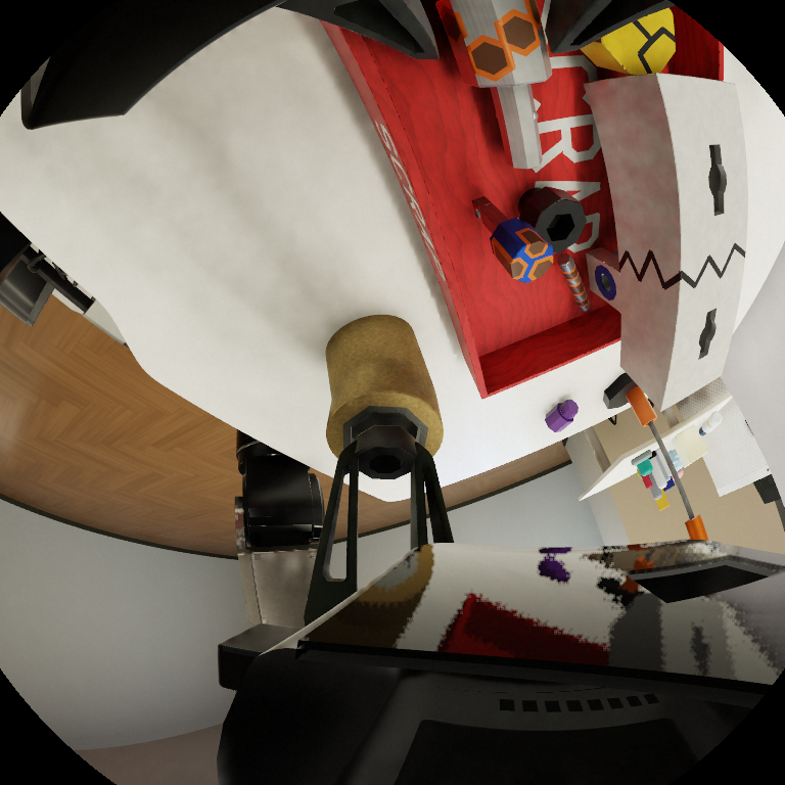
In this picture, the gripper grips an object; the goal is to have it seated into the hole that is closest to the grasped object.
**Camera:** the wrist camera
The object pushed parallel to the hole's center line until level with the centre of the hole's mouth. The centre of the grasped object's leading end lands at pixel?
(384, 435)
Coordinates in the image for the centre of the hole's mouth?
(384, 439)
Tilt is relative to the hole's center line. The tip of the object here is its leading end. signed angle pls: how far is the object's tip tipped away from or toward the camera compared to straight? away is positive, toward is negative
-7°
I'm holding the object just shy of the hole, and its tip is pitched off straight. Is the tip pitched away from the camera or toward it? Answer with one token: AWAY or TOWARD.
TOWARD
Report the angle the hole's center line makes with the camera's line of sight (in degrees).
44°
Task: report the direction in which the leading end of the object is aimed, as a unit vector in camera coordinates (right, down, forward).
[-0.03, -0.68, 0.73]
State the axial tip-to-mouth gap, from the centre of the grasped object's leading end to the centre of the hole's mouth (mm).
4.4 mm
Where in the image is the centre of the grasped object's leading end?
(385, 443)
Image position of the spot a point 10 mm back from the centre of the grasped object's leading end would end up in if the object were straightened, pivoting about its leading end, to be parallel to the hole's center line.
(385, 460)
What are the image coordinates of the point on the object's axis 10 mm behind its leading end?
(385, 462)
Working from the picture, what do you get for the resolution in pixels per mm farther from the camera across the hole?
1.6
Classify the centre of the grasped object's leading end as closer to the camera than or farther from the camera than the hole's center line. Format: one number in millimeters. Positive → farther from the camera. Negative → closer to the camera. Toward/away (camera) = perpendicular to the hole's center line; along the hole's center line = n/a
-2.0
